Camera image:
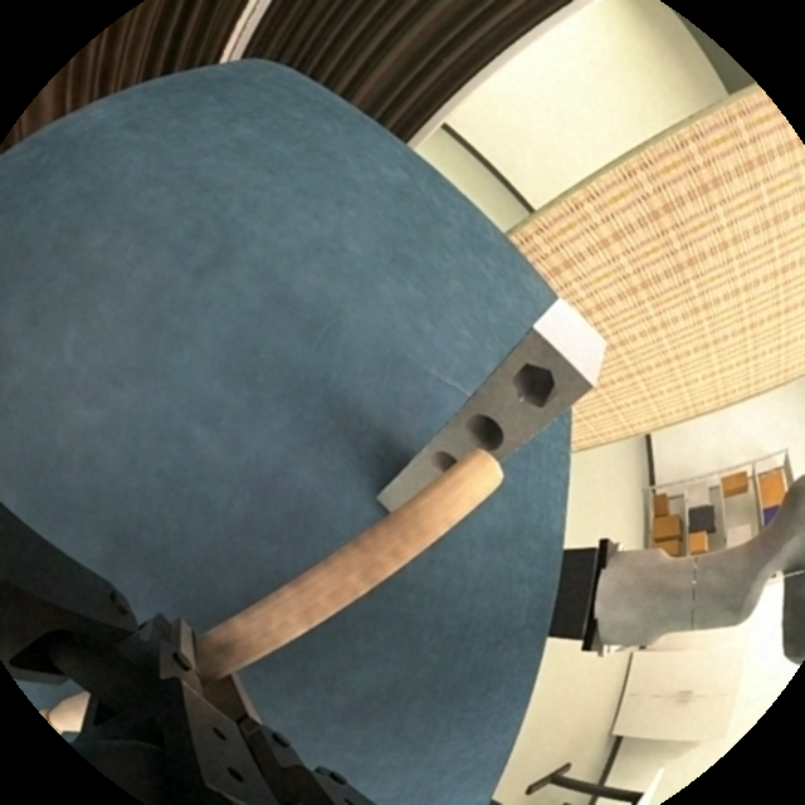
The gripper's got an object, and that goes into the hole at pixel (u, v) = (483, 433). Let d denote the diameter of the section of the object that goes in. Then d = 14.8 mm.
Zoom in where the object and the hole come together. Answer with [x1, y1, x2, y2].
[370, 270, 680, 580]
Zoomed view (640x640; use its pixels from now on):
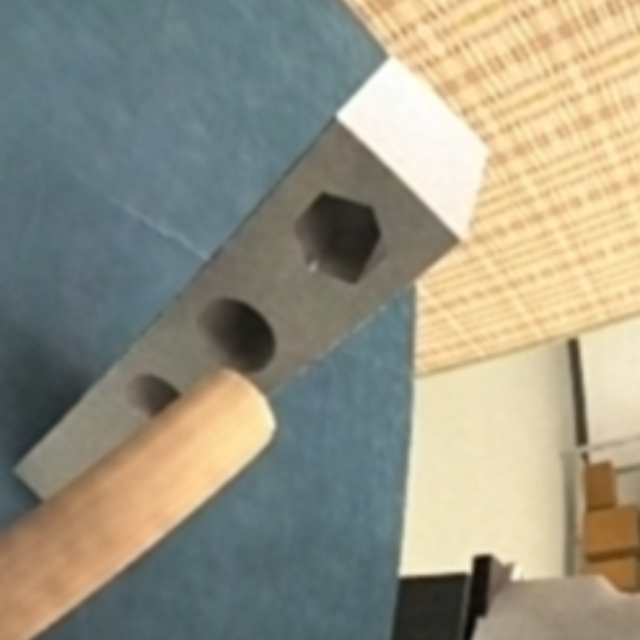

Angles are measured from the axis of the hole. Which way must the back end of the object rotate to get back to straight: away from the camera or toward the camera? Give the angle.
Toward the camera, 17.7°

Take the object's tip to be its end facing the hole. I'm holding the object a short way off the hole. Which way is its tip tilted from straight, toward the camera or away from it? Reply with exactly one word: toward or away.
toward

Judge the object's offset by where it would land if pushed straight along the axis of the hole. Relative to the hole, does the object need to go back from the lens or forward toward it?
Back from the lens, 10 mm.

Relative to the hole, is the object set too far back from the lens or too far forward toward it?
Too far forward toward the lens, 10 mm.

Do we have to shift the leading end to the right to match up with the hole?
no
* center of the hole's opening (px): [235, 336]
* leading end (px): [246, 401]
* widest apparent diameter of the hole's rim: 88 px
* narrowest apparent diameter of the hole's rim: 65 px
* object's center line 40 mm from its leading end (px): [47, 562]
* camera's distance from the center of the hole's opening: 13.2 cm
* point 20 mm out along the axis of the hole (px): [185, 398]
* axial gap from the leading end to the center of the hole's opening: 21 mm
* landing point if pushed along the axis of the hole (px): [294, 331]
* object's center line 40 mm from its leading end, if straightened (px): [105, 587]
